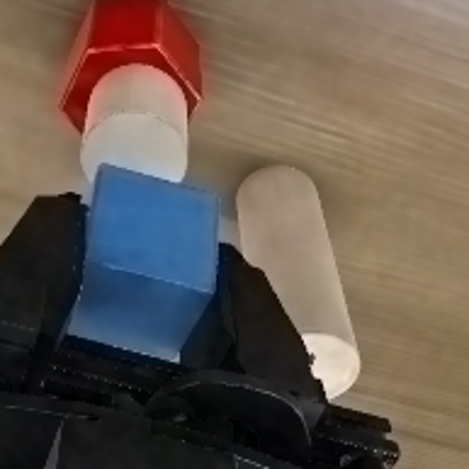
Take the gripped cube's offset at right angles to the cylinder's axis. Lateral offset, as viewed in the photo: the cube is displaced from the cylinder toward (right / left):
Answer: Right

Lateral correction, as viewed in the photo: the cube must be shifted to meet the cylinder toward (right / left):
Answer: Left

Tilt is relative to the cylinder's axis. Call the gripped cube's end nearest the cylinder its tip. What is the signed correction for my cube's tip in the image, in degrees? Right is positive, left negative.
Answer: -3°

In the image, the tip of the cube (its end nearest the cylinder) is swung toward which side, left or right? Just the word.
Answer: right

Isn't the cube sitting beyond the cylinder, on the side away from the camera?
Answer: No

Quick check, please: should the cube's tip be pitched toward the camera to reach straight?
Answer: No

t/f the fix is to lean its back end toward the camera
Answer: true
